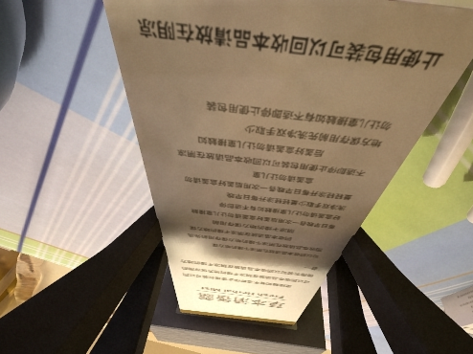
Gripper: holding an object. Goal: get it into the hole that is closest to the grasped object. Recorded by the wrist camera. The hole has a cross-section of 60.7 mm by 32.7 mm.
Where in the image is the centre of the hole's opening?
(239, 288)
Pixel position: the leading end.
(240, 288)
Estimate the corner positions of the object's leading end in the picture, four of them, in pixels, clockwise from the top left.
(193, 257), (291, 268), (294, 325), (180, 312)
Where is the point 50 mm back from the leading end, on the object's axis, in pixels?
(248, 240)
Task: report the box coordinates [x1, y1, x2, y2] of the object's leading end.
[180, 257, 294, 325]
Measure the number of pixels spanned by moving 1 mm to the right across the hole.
1.7
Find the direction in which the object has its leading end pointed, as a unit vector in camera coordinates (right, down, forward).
[-0.08, 0.70, 0.71]
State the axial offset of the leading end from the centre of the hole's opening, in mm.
4.5 mm
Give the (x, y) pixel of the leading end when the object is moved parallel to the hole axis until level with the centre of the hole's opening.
(239, 291)
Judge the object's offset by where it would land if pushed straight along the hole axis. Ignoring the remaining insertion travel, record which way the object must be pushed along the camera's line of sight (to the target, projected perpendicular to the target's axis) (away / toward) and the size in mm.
Away, 1.8 mm
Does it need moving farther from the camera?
Yes.
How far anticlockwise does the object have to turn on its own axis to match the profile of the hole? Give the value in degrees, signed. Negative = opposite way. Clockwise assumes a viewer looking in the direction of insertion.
-1.4
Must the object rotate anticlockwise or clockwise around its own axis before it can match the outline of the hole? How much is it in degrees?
Clockwise, 1.4°
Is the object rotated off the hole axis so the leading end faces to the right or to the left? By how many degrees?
Right, 0.5°
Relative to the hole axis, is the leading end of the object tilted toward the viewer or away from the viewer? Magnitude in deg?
Toward, 2.0°
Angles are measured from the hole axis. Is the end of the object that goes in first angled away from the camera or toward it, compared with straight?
toward
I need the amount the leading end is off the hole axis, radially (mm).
1.8 mm
